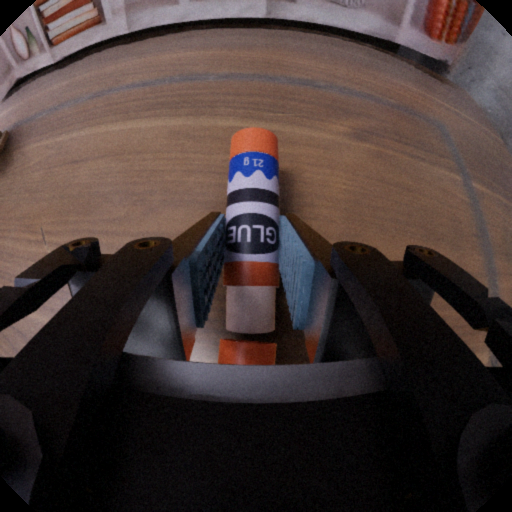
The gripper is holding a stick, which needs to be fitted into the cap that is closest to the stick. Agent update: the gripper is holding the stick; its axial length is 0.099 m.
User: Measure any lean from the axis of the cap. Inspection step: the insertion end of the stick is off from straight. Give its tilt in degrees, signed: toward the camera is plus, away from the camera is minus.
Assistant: -11°

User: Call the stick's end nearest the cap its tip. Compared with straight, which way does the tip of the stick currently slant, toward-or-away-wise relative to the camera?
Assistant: Away from the camera

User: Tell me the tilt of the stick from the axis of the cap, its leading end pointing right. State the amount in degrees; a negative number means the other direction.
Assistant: 4

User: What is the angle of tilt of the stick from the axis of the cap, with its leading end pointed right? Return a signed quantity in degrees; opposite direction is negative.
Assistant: 4

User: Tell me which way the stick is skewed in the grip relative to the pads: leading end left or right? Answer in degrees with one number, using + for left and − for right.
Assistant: 0
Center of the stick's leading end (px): [250, 328]
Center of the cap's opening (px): [248, 341]
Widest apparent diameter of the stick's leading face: 48 px
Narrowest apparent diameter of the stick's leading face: 9 px
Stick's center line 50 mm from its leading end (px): [252, 224]
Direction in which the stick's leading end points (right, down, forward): [-0.02, 0.99, -0.13]
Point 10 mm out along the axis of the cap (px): [250, 320]
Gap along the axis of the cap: 6 mm
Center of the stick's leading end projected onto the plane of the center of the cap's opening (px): [249, 341]
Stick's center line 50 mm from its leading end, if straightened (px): [259, 231]
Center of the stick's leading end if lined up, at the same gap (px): [249, 328]
